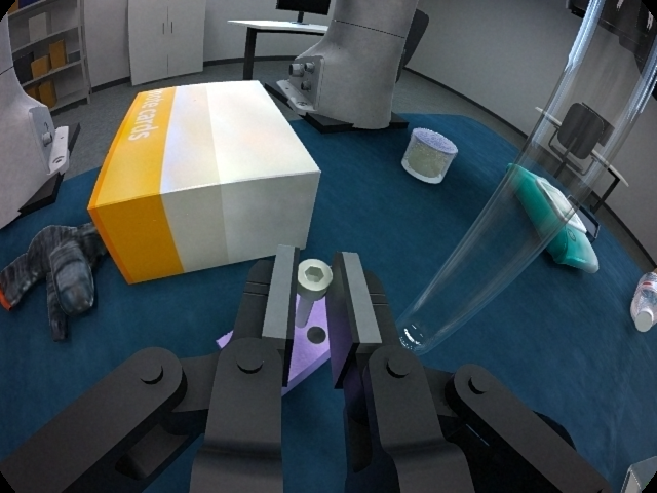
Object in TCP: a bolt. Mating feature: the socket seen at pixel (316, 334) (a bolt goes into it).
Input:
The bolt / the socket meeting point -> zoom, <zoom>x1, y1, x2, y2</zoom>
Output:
<zoom>240, 260, 350, 370</zoom>
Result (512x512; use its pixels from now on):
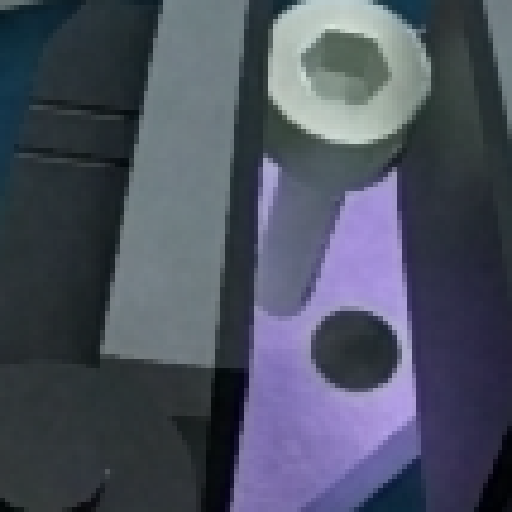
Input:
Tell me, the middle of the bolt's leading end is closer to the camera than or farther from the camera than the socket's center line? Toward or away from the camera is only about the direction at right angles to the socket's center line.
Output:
Closer
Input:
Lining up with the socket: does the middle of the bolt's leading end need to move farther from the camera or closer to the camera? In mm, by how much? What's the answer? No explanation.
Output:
3.1 mm farther
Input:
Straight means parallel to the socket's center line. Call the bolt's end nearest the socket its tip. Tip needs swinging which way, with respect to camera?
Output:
Toward the camera.
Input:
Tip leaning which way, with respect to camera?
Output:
Away from the camera.
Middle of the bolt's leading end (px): (281, 292)
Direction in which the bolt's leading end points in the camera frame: [-0.19, 0.60, 0.78]
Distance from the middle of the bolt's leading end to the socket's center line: 9.4 mm
